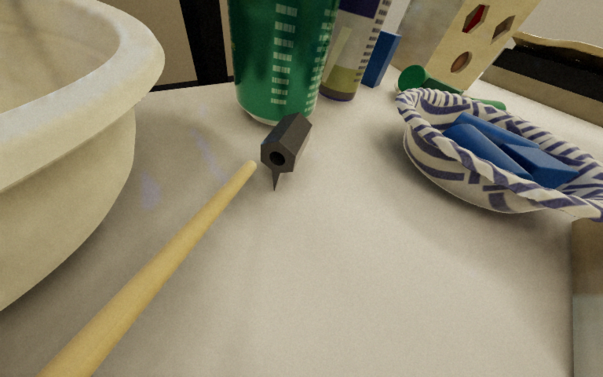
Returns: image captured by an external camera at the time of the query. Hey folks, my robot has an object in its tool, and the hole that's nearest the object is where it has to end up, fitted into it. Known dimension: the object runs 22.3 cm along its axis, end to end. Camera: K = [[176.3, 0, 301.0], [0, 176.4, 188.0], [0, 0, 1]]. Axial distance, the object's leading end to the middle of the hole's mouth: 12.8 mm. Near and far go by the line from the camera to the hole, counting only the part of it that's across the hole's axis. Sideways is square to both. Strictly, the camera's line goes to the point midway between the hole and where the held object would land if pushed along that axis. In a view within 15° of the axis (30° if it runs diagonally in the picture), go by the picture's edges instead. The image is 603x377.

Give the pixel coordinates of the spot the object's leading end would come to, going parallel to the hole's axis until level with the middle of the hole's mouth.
(265, 147)

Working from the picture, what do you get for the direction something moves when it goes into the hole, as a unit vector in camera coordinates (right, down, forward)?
[0.28, -0.69, 0.67]

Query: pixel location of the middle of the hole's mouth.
(277, 158)

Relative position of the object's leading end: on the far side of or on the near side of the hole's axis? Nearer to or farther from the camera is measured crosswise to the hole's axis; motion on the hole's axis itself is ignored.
near side

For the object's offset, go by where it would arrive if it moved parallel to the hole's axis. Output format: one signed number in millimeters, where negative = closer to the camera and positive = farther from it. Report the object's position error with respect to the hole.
-1.0

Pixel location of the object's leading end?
(251, 165)

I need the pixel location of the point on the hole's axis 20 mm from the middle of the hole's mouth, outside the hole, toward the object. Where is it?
(258, 188)

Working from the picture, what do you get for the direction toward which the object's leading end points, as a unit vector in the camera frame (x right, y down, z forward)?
[0.12, -0.52, 0.85]

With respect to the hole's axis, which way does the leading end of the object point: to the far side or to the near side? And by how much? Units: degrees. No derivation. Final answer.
far side, 17 degrees
